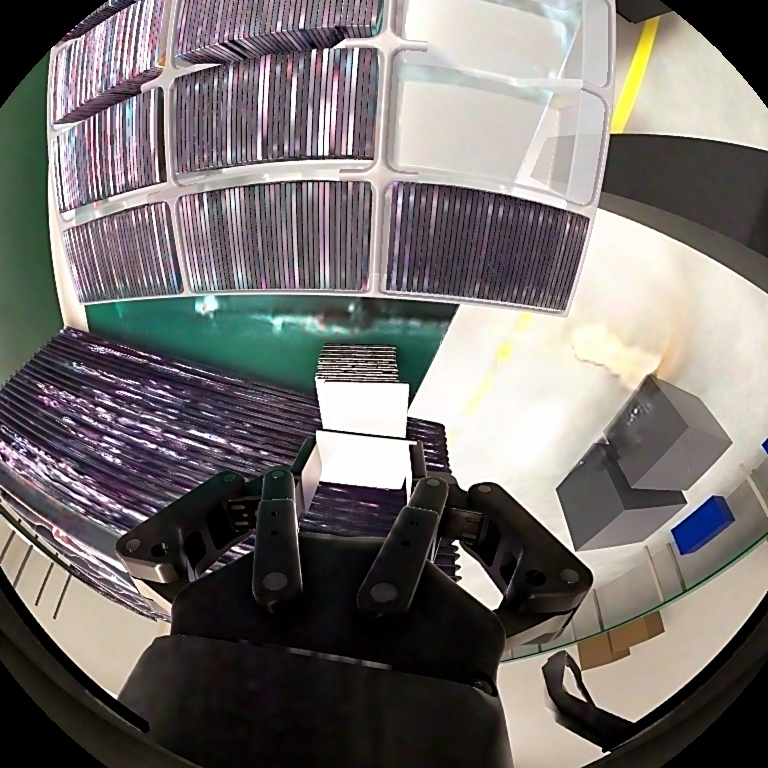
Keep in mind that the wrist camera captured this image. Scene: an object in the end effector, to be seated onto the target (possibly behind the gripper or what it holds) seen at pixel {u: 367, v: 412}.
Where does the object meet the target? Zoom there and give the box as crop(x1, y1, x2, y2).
crop(280, 310, 490, 520)
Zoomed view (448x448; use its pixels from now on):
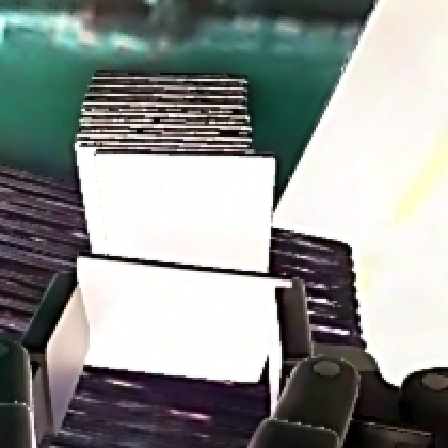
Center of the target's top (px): [186, 219]
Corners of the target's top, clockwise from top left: [91, 152], [277, 156], [268, 276], [109, 271]
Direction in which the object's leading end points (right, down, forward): [0.03, -0.66, 0.75]
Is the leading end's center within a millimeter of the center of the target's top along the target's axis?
No
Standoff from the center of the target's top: 35.2 mm
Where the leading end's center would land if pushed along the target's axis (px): [187, 222]
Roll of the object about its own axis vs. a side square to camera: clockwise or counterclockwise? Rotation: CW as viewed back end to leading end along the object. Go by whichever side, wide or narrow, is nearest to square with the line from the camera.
Clockwise
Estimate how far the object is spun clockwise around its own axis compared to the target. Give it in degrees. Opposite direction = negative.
8
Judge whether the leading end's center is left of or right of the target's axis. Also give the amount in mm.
Right, 0.4 mm
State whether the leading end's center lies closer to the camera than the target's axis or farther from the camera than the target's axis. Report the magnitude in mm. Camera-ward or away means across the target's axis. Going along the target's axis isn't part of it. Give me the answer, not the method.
Farther, 1.0 mm
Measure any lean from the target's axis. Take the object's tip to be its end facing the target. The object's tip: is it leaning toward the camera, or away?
toward
